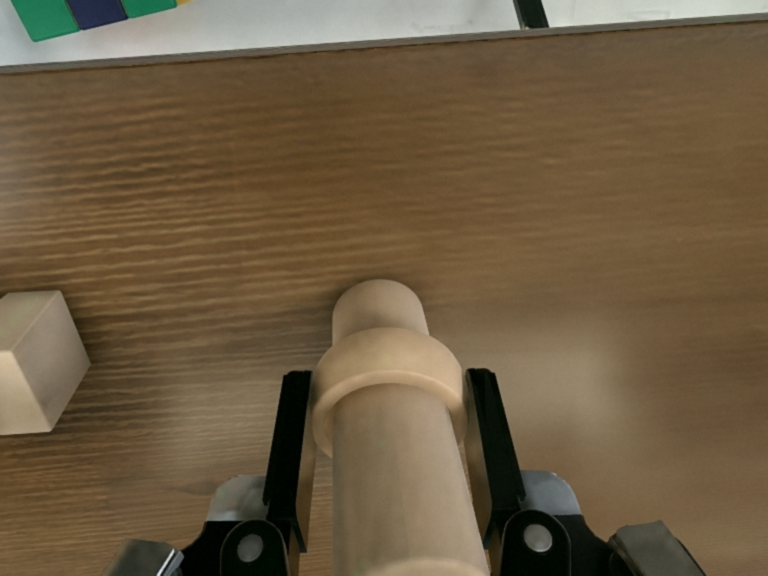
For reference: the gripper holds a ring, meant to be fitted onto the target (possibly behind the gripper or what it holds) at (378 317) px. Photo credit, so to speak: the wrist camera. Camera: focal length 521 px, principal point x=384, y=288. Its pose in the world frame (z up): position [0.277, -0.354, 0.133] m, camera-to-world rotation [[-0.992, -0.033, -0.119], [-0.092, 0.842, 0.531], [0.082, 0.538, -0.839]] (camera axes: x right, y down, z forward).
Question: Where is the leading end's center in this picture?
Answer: x=387, y=381

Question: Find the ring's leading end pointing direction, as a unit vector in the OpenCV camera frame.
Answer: [-0.02, -0.60, 0.80]

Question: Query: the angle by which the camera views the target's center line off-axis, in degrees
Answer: 36 degrees

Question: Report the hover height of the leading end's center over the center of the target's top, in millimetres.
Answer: 29 mm

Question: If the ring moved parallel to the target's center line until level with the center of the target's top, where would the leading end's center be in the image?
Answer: x=379, y=318

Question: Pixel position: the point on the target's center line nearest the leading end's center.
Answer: x=385, y=380

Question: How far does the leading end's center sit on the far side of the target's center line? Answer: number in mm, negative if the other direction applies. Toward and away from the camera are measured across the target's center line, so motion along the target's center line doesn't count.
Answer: 0

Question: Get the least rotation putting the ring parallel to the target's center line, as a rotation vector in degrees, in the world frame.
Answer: [4, -3, 0]

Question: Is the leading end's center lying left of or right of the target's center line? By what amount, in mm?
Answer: 0 mm

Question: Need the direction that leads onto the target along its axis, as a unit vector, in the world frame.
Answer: [0.00, 0.00, -1.00]

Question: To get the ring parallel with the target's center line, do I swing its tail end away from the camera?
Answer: No

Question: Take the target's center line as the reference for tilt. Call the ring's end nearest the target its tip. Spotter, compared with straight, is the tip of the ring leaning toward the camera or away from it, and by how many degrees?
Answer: Toward the camera, 4°

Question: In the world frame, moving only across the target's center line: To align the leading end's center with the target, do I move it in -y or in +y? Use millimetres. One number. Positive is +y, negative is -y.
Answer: 0

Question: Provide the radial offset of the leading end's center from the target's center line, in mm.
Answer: 1 mm
